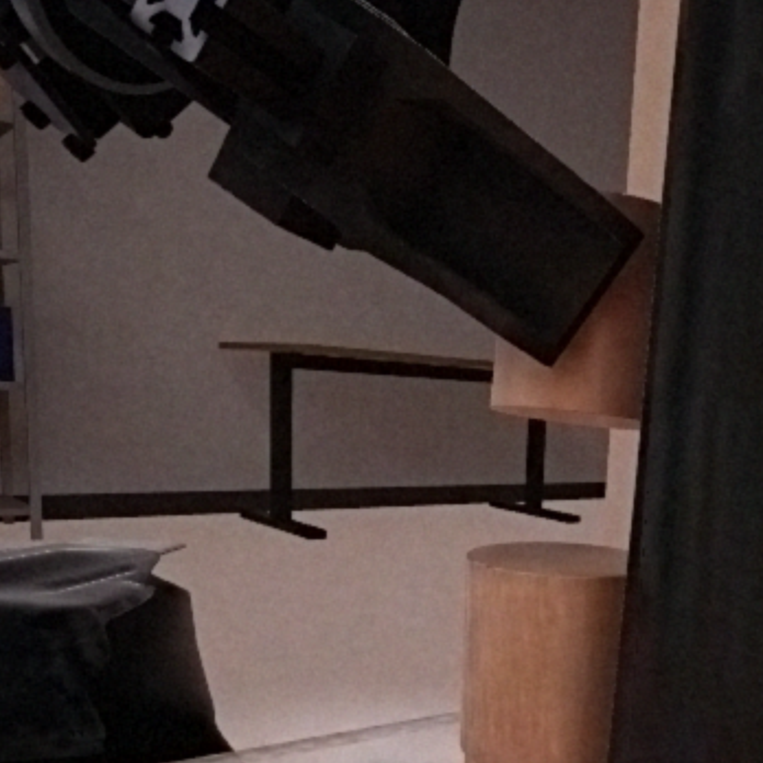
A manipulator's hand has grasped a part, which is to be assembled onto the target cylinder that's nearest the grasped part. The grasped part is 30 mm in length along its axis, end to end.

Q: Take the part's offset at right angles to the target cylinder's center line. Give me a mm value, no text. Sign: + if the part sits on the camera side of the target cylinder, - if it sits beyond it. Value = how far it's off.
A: -3.6
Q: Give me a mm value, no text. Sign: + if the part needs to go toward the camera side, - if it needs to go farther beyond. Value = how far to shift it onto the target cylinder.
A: 3.6
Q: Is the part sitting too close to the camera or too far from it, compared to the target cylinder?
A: Too far
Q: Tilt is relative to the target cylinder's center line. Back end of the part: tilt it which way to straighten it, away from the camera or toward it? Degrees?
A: Toward the camera, 5.4°
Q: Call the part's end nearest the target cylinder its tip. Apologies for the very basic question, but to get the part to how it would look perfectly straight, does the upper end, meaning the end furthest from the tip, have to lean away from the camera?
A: No
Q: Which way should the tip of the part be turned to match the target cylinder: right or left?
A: Right
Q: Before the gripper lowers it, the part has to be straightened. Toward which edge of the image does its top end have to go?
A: Left
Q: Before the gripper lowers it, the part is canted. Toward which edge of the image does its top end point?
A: Right
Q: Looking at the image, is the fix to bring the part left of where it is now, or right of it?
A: The fix is to bring it left.
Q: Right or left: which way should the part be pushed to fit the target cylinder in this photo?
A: It should be pushed to the left.
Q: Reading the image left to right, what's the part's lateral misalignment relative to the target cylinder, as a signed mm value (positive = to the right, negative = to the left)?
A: +2.1 mm
